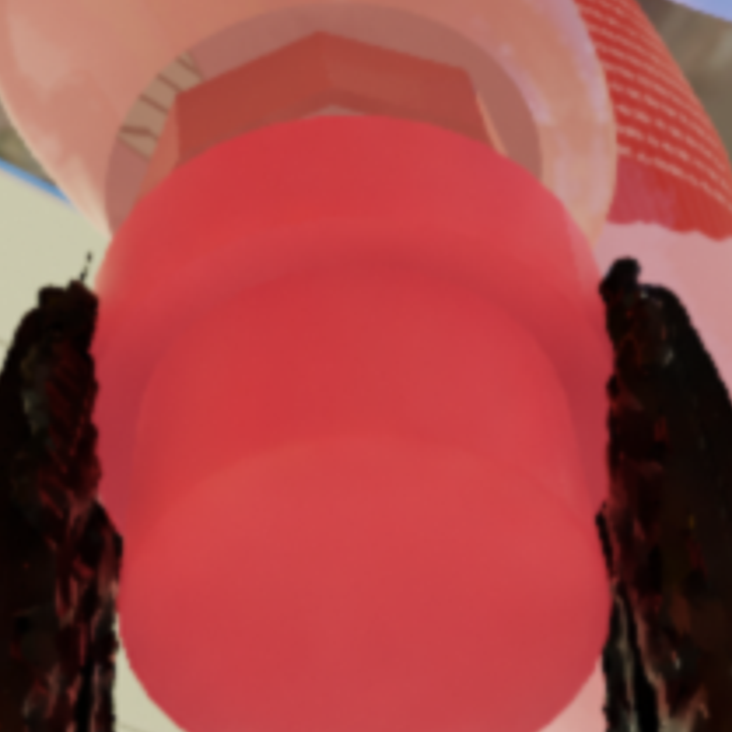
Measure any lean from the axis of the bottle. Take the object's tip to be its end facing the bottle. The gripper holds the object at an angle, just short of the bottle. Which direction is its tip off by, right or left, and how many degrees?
Right, 4 degrees
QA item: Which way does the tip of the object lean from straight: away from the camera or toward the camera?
The tip leans 5° away from the camera.
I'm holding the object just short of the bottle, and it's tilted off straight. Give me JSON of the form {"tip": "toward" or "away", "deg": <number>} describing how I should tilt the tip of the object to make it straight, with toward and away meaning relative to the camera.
{"tip": "toward", "deg": 5}
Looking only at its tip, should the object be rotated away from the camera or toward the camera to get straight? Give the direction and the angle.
Toward the camera, 5°
